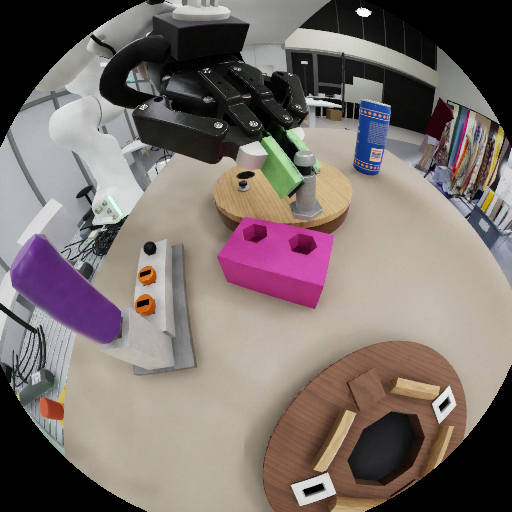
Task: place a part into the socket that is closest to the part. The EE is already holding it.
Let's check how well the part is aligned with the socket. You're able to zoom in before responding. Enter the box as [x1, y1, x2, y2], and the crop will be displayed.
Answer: [210, 90, 380, 260]
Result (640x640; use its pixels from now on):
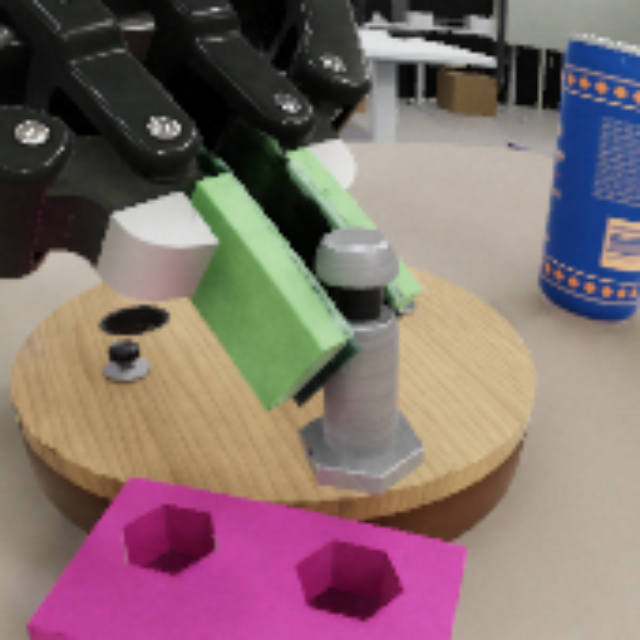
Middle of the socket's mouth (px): (348, 578)
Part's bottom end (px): (360, 459)
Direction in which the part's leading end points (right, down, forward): [0.17, 0.63, 0.76]
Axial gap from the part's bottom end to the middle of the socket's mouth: 29.7 mm
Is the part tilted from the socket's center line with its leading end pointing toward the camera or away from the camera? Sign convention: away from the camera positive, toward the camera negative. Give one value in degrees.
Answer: 2
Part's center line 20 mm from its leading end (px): (360, 358)
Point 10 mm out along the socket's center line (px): (352, 541)
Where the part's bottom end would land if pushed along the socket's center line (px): (349, 578)
